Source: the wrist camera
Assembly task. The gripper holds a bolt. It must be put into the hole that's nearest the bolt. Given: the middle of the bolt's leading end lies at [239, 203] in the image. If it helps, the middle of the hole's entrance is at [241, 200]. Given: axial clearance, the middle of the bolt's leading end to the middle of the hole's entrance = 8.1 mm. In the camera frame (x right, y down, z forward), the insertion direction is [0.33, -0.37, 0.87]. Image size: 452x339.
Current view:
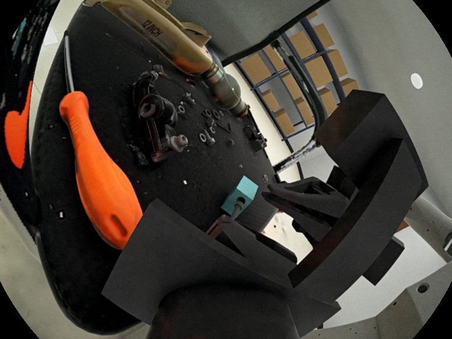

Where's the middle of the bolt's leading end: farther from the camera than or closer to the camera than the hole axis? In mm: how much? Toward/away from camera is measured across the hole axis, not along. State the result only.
Closer, 2.0 mm
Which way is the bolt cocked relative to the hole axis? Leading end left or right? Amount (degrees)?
Right, 1°
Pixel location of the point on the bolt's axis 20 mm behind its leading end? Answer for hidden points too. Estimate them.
[232, 218]
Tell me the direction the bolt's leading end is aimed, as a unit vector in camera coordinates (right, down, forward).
[0.41, -0.53, 0.74]
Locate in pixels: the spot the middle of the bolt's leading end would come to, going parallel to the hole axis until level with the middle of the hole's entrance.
[242, 199]
